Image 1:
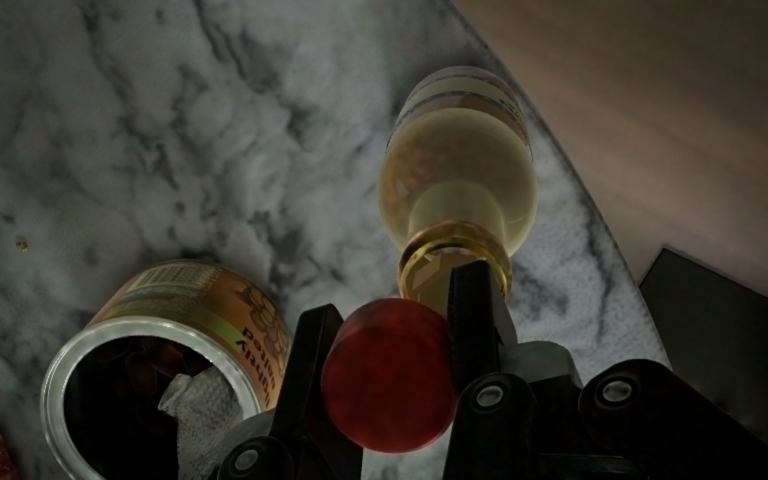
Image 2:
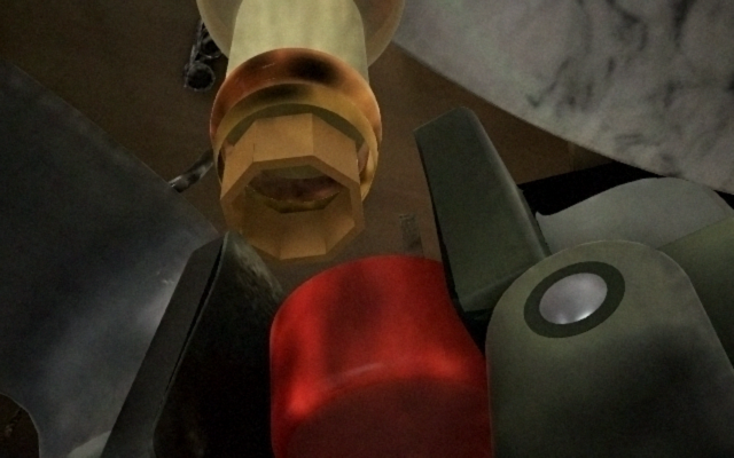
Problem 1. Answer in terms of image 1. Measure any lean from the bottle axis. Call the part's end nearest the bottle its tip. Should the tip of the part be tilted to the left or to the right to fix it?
The tip should be tilted to the left.
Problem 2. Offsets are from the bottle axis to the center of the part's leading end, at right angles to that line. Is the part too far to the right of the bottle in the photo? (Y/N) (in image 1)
N
